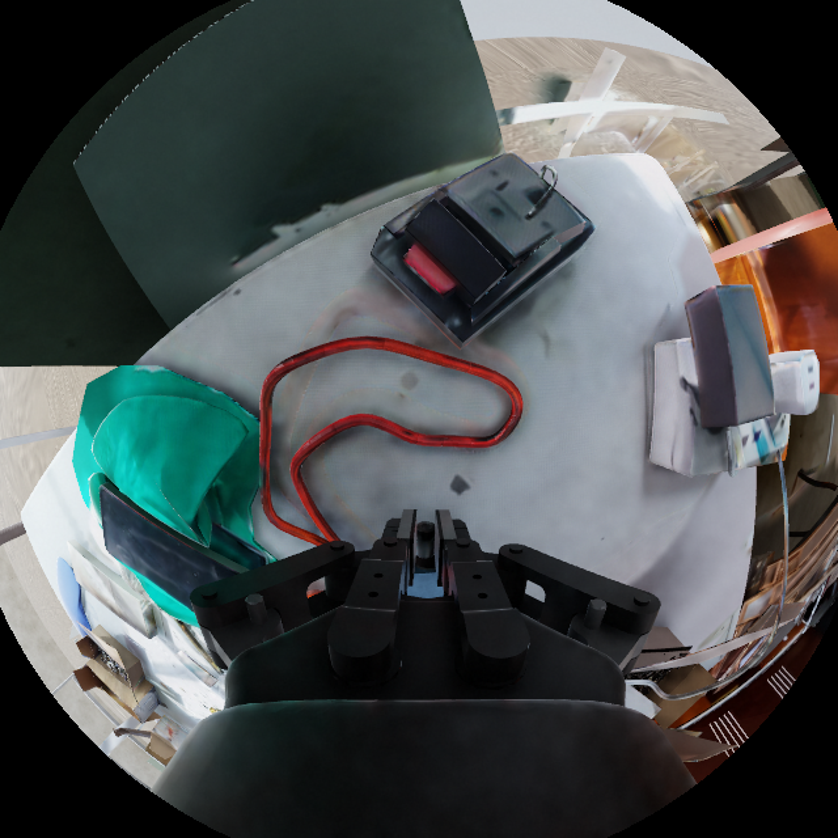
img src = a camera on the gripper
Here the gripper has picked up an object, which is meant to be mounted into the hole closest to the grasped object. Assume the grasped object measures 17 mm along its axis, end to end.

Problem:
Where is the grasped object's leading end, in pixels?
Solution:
(425, 554)
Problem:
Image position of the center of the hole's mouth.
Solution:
(428, 561)
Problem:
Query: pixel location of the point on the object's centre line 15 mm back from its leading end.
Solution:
(425, 530)
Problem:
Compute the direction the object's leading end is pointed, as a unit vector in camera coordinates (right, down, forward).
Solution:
[-0.02, 0.97, 0.23]
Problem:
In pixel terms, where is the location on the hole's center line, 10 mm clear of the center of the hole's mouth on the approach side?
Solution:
(429, 544)
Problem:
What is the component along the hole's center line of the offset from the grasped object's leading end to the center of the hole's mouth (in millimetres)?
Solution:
2.6 mm
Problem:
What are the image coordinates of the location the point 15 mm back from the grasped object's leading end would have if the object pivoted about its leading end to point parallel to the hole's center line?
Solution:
(425, 528)
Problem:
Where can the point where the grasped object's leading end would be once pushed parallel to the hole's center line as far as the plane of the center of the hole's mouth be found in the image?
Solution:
(424, 558)
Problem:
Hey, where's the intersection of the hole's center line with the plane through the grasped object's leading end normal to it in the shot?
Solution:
(429, 556)
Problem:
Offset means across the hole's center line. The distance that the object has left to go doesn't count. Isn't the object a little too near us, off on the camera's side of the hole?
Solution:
No
